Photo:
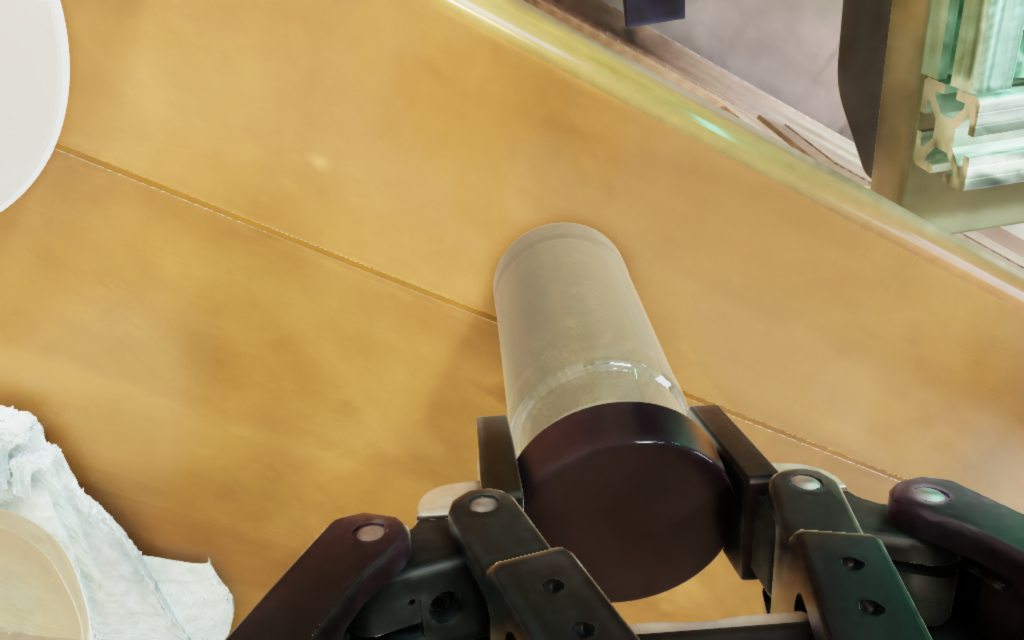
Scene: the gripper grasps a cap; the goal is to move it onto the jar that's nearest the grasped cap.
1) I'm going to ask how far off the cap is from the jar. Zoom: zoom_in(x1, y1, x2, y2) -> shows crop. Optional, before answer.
zoom_in(520, 320, 820, 620)
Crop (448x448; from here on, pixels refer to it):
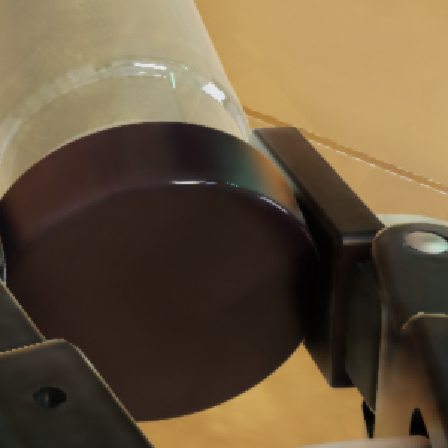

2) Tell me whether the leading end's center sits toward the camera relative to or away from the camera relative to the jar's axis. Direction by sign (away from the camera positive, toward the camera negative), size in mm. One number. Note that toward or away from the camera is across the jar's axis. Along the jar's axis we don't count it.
-2.7

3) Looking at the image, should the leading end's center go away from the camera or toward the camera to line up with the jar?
away

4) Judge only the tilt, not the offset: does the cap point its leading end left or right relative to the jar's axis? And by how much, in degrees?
0°

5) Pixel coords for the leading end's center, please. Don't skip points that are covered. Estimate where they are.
[139, 247]

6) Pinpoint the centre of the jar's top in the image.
[134, 224]

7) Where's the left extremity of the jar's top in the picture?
[6, 256]

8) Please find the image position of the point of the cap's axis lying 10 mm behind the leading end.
[154, 301]

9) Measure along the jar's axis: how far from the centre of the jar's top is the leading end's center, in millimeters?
7.3 mm

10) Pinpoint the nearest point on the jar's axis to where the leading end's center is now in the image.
[144, 260]
